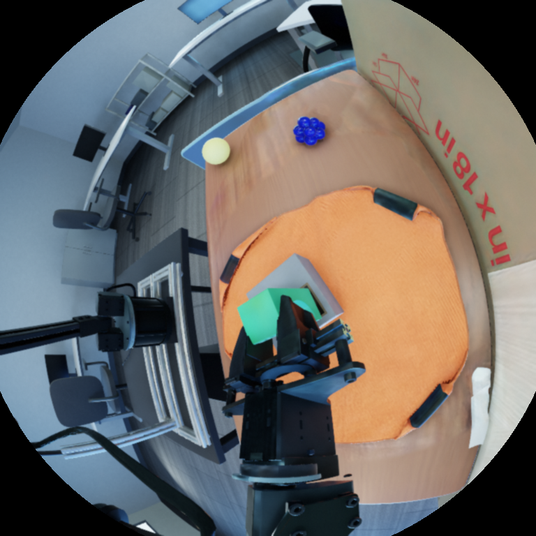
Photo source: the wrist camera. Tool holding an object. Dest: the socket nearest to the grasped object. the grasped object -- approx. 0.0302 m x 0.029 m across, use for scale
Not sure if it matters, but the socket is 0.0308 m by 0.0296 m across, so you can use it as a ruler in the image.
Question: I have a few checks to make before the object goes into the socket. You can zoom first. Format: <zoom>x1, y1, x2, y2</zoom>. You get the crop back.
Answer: <zoom>230, 250, 350, 370</zoom>
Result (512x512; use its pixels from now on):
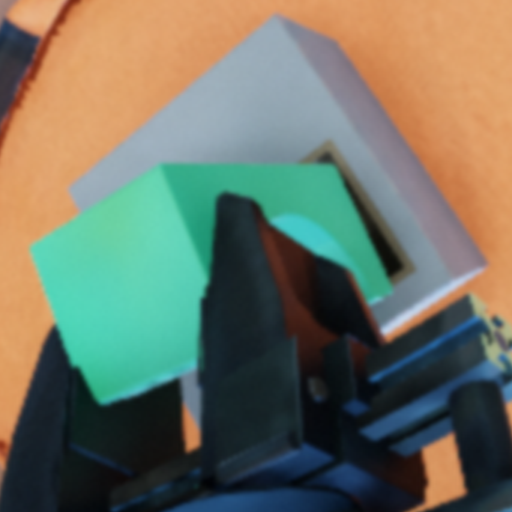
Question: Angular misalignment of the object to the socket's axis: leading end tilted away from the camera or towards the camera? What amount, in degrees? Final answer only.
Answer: 5° towards
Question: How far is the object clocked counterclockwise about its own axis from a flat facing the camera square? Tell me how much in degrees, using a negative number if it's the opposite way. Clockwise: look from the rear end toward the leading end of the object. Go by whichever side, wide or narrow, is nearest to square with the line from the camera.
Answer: 15
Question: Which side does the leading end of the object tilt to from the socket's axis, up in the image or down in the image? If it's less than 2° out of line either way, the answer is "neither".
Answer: neither
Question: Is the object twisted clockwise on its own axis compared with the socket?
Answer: yes
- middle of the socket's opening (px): x=308, y=249
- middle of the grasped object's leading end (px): x=305, y=259
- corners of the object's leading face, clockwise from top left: x=223, y=227, x=335, y=163, x=395, y=292, x=275, y=348
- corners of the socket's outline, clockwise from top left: x=220, y=231, x=328, y=150, x=404, y=267, x=288, y=344
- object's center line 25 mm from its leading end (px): x=242, y=271
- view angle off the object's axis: 28°
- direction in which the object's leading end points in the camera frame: [0.59, 0.09, 0.80]
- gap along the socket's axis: 3.9 mm
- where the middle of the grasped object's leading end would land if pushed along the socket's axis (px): x=312, y=257
